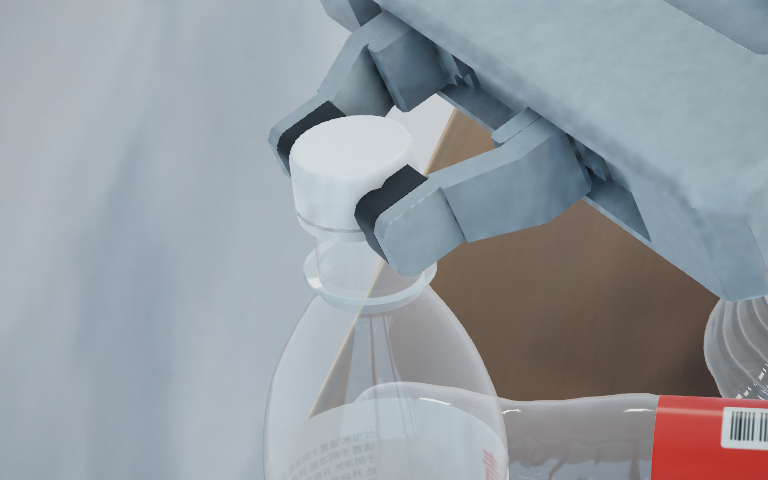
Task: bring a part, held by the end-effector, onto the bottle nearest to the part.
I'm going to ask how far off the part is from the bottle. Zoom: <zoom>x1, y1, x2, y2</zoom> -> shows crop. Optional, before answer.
<zoom>200, 90, 480, 370</zoom>
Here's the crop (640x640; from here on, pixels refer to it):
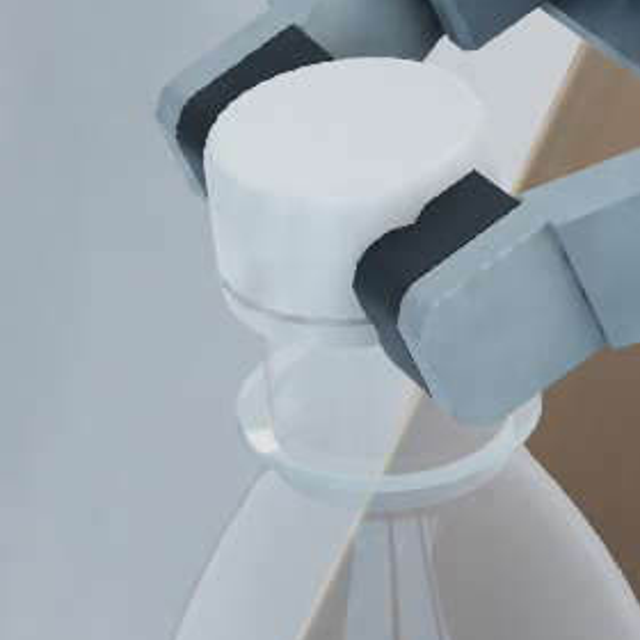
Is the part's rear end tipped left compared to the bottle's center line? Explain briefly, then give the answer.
Lower end at [366, 270]
10 mm back along its center line: [354, 191]
If it were straight, that would be at [359, 189]
The difference has a component of 5.4 px left
At about 9.43 px/mm, that's 5.4 / 9.43 = 0.6 mm
Its rear end leans asin(0.6 / 10) = 3° that way, so its lower end points right
Final answer: yes
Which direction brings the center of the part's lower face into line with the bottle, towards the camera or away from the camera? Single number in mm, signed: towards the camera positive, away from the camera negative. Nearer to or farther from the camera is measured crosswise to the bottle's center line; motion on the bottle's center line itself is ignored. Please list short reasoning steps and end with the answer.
Lower end at [366, 270], bottle at [388, 393]
Gap along the axis ≈ 14.3 mm
Pushed straight on, it lands at [375, 384]
Its miss has a component of 10.4 px away from the camera
Scale that way ≈ 4.86 px/mm
Offset = 10.4 / 4.86 = 2.1 mm
Final answer: 2.1
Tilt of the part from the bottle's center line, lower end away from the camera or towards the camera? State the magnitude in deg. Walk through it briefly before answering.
If it were straight, the part would be seen about 60° from end-on
It's seen about 59° from end-on
Its rear end leans 60 - 59 = 1° towards the camera, so its lower end points away from the camera
Final answer: away, 1°
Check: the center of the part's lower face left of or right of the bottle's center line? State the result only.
left
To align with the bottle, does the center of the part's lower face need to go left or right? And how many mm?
right, 1.2 mm
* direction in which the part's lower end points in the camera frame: [0.12, 0.84, 0.53]
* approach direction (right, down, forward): [0.07, 0.85, 0.52]
